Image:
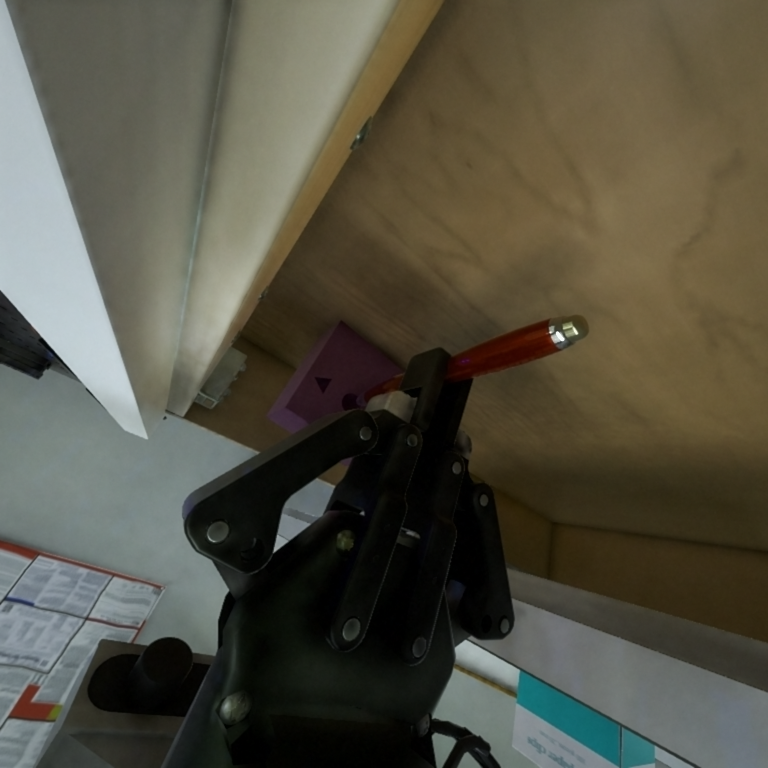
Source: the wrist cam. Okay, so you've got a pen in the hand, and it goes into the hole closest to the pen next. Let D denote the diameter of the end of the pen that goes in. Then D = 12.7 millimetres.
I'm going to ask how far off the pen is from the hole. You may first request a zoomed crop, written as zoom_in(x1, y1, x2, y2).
zoom_in(320, 360, 420, 460)
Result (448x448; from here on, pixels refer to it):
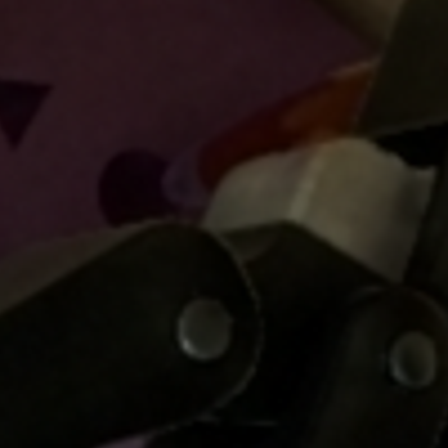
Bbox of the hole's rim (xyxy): [97, 148, 182, 243]
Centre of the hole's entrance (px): (140, 195)
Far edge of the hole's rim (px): (179, 182)
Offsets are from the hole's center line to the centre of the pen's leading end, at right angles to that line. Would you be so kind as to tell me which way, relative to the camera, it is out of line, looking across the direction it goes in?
Away from the camera
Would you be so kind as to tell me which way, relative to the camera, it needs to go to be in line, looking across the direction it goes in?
Toward the camera
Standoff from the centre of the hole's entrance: 2.6 mm
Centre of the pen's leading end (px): (171, 187)
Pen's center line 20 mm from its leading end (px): (248, 161)
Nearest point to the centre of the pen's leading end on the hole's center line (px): (149, 192)
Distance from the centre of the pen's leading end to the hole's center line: 3.7 mm
